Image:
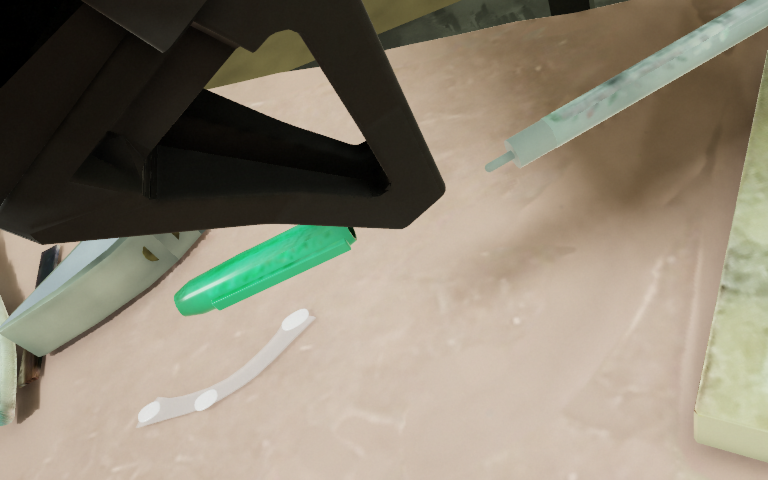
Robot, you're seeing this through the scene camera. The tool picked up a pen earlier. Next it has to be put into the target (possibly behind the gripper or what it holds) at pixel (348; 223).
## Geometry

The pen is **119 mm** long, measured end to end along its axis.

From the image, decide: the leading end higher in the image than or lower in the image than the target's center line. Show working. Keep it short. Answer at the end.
Leading end at [485, 170], target at [348, 223]
Gap along the axis ≈ 33.8 mm
Pushed straight in, it lands at [353, 233]
Its miss has a component of 11.1 px toward the bottom of the picture
Scale that way ≈ 4.27 px/mm
Offset = 11.1 / 4.27 = 2.6 mm
Answer: lower

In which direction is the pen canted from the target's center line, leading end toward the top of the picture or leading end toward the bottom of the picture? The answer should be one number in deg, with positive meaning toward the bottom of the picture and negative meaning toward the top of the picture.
4

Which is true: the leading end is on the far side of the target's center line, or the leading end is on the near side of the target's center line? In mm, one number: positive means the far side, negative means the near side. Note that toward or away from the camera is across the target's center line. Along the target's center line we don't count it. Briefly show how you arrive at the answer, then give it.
Leading end at [485, 170], target at [348, 223]
Gap along the axis ≈ 33.8 mm
Pushed straight in, it lands at [353, 233]
Its miss has a component of 0.3 px to the near side
Scale that way ≈ 0.64 px/mm
Offset = 0.3 / 0.64 = 0.5 mm
Answer: -0.5

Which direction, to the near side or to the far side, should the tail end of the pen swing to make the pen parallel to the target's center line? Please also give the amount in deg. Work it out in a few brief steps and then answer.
Leading end at [485, 170]
50 mm back along its center line: [677, 59]
If it were straight, that would be at [693, 69]
The difference has a component of 9.6 px to the far side
At about 2.07 px/mm, that's 9.6 / 2.07 = 4.6 mm
Its tail end leans asin(4.6 / 50) = 5° that way, so its leading end points to the near side
Answer: near side, 5 deg

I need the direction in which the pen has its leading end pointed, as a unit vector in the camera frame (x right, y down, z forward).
[-0.87, 0.50, 0.02]

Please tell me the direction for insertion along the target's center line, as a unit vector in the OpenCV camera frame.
[-0.90, 0.43, 0.11]

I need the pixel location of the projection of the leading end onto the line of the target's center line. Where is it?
[480, 159]
